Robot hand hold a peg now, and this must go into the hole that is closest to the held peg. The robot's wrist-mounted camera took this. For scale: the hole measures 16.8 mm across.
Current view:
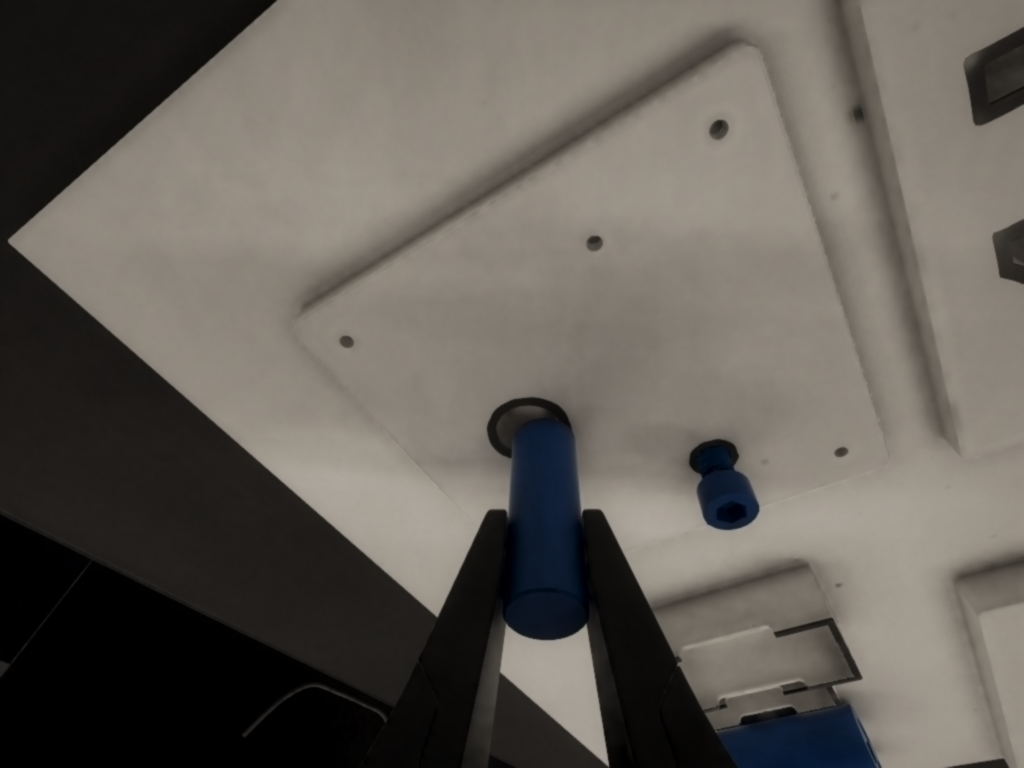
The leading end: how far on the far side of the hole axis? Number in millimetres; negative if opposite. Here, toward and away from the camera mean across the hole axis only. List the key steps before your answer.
Leading end at (543, 441), hole at (529, 431)
Gap along the axis ≈ 1.9 mm
Pushed straight in, it lands at (543, 436)
Its miss has a component of 4.3 px farther from the camera
Scale that way ≈ 2.94 px/mm
Offset = 4.3 / 2.94 = 1.5 mm
=> 1.5
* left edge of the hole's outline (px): (495, 430)
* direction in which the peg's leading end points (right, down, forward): [0.04, -0.56, 0.82]
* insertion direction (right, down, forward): [0.05, -0.58, 0.81]
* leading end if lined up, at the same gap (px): (528, 436)
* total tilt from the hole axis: 1°
